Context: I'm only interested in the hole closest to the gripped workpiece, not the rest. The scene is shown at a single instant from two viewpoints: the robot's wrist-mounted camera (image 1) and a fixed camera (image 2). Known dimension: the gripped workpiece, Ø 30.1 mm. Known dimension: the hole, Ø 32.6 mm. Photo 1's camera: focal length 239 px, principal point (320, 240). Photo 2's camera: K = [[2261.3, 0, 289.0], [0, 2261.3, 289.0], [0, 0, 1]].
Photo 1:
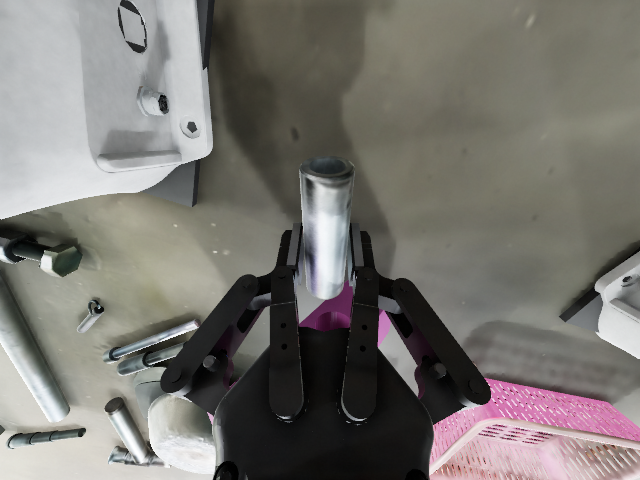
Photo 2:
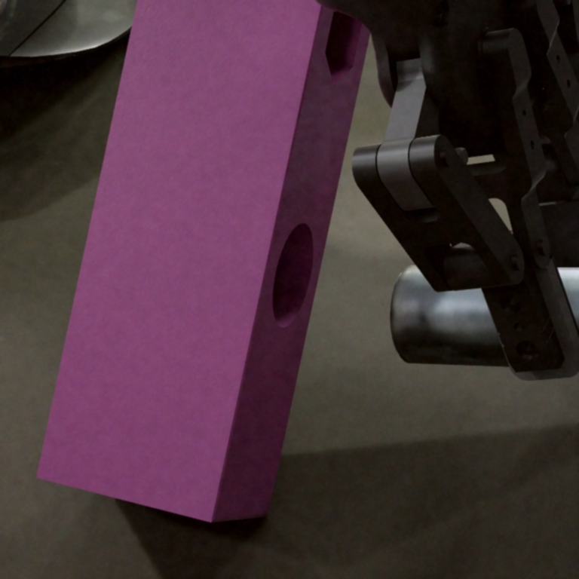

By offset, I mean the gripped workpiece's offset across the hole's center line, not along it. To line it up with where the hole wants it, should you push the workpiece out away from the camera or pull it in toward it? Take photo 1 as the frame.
Pull in

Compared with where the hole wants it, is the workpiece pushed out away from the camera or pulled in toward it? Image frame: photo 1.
Pushed out

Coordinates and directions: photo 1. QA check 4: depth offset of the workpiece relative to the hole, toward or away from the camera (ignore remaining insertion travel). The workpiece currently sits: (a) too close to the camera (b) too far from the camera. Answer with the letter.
b

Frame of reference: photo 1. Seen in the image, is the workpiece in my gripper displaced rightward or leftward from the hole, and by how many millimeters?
Leftward, 8.9 mm

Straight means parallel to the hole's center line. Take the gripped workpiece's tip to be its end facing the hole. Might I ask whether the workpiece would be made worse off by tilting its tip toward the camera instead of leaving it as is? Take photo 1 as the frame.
No
